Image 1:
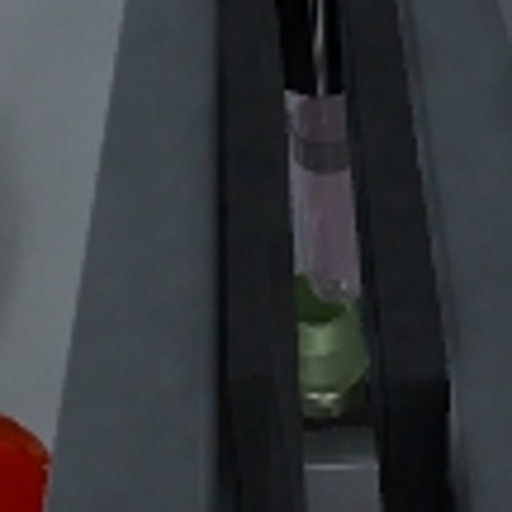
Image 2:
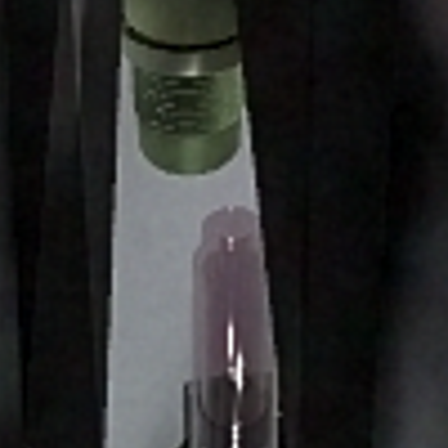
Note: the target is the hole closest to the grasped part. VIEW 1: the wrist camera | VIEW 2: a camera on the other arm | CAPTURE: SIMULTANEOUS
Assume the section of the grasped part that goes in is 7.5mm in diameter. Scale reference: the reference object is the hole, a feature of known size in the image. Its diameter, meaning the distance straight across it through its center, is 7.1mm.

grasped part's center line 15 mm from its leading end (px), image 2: (234, 363)
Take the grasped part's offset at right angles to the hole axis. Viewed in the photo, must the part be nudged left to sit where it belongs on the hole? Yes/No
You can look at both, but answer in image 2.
Yes
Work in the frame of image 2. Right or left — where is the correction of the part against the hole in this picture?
Left
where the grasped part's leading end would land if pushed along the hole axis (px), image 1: (341, 322)
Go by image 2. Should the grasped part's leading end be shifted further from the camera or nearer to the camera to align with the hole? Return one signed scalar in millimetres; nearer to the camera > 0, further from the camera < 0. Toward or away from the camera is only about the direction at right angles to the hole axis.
-2.4
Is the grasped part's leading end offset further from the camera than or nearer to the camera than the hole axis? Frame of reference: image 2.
nearer
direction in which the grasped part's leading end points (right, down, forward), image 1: [0.07, 0.69, 0.72]
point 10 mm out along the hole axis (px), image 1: (309, 236)
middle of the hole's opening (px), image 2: (190, 145)
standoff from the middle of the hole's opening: 6.7 mm
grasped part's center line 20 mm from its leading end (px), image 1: (327, 144)
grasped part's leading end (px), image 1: (338, 282)
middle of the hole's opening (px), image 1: (315, 296)
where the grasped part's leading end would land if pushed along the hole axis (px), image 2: (234, 162)
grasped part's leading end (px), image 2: (234, 228)
